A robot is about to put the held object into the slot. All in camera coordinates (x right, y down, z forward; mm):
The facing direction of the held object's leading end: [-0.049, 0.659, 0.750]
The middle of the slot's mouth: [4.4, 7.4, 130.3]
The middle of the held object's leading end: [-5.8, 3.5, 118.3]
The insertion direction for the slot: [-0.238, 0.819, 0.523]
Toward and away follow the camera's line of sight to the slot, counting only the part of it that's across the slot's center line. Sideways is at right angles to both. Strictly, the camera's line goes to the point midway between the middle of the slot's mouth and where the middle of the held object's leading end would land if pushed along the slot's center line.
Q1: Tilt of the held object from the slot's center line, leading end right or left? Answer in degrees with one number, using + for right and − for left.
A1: 8
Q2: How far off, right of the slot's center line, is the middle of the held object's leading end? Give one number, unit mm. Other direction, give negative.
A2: -10.9
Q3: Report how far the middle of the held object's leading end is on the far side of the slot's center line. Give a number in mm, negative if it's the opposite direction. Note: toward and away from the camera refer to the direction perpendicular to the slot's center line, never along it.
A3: -9.9
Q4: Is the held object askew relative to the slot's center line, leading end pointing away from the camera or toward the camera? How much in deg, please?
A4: away, 18°
